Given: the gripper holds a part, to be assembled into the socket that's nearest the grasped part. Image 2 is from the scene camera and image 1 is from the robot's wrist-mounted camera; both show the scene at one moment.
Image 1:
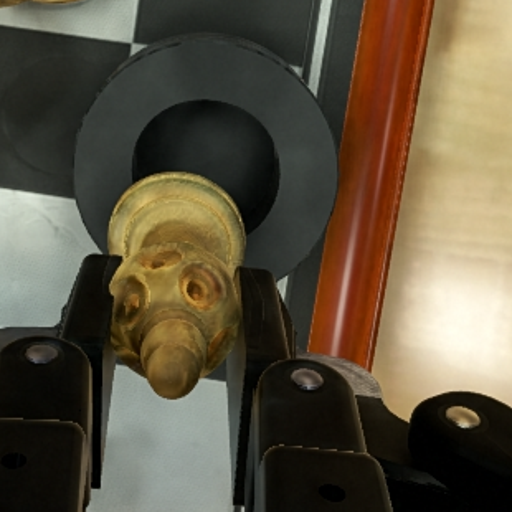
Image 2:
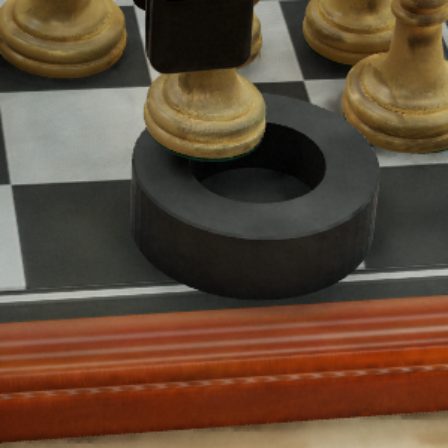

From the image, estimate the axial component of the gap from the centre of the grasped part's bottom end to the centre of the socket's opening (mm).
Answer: 8.0 mm

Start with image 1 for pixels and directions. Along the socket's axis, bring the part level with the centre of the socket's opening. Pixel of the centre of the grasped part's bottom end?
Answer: (177, 224)

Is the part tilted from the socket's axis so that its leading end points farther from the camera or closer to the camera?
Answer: Farther

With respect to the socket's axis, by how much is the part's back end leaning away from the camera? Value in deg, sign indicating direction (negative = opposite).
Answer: -3

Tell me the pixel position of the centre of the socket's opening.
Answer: (204, 173)

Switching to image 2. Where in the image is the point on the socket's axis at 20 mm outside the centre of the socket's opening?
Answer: (262, 90)

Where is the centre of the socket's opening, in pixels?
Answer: (256, 161)

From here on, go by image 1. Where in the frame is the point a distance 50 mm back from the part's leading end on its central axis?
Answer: (173, 329)

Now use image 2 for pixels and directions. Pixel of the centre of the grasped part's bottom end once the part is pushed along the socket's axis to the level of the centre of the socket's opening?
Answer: (202, 152)

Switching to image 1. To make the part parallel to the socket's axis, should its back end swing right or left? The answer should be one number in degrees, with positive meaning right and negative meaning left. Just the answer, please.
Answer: -1

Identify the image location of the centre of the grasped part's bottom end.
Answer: (176, 236)

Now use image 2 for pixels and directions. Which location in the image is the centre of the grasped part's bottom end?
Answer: (203, 125)

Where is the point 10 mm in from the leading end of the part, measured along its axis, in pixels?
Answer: (208, 89)

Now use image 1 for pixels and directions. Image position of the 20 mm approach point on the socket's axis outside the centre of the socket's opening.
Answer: (204, 199)

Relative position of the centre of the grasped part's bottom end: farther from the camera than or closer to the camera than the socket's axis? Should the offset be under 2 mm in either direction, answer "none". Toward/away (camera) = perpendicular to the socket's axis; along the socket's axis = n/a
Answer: Farther

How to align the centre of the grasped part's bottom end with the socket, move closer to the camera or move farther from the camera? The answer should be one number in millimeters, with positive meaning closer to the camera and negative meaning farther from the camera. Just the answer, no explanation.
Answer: 11.8

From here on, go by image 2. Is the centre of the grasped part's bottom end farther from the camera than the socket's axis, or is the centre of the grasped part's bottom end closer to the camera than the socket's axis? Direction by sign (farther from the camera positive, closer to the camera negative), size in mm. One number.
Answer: 1.9

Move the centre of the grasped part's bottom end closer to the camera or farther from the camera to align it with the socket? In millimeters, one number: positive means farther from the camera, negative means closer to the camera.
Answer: -1.9
